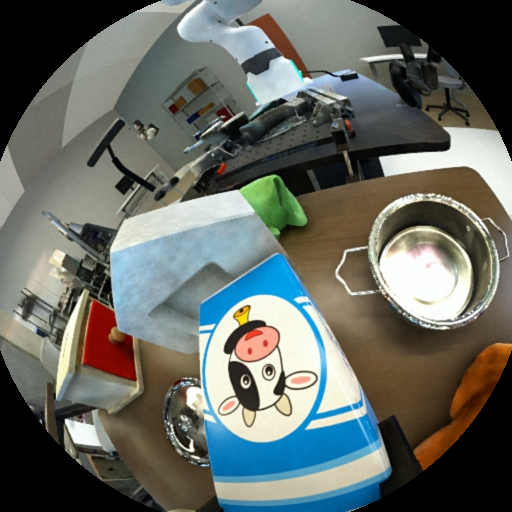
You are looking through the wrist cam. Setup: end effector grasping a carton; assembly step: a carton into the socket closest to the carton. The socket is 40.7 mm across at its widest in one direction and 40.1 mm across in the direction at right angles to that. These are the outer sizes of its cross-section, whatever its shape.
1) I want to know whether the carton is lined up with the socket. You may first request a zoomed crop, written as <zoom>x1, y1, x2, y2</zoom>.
<zoom>50, 130, 360, 440</zoom>
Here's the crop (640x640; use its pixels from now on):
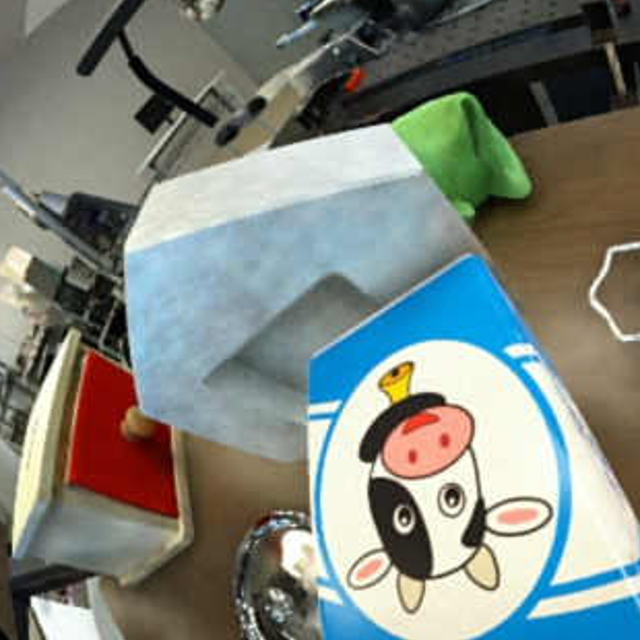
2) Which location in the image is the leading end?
(436, 355)
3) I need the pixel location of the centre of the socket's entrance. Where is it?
(327, 371)
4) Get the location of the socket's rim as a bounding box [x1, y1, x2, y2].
[196, 267, 448, 432]
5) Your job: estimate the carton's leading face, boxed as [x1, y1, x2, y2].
[305, 245, 544, 426]
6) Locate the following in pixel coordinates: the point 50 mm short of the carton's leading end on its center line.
(512, 593)
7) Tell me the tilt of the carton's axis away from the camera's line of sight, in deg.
49°
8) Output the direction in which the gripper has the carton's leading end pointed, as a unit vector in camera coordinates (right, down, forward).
[-0.20, -0.54, 0.82]
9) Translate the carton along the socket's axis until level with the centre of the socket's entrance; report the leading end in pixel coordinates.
(429, 340)
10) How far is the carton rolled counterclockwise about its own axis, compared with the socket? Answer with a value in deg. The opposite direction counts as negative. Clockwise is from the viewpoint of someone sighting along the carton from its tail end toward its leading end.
-1
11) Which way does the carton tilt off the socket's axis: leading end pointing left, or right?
Right
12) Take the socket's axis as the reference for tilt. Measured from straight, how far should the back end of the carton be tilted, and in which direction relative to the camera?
7°, away from the camera
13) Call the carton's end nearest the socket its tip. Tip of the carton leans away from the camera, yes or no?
Yes
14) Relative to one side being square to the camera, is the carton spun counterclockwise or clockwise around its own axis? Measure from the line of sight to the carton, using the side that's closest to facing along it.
Counterclockwise
